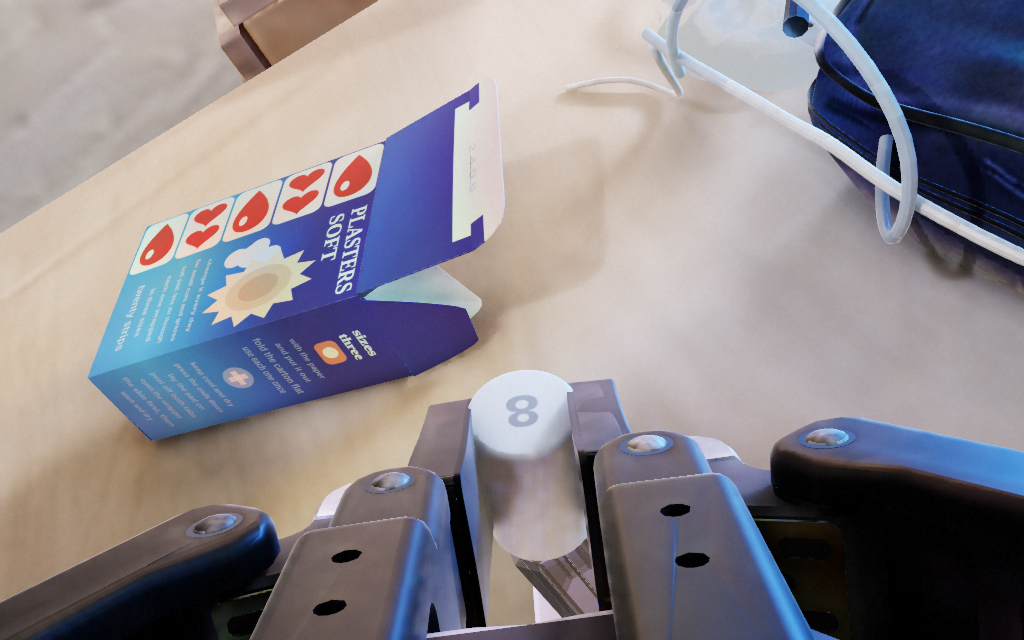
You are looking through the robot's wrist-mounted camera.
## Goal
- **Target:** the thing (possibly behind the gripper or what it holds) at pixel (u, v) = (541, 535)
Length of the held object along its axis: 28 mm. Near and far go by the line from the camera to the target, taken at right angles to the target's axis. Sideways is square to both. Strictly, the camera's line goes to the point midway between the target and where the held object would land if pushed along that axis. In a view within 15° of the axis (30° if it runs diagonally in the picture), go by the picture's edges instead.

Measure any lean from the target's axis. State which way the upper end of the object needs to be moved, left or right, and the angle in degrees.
Left, 15.6 degrees
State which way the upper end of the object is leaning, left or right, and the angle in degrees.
Right, 15.6 degrees
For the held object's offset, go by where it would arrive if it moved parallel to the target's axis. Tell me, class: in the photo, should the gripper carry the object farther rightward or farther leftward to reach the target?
It should carry it farther leftward.
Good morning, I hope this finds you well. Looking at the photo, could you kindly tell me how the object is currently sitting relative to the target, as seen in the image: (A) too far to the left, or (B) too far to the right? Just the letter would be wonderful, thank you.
B
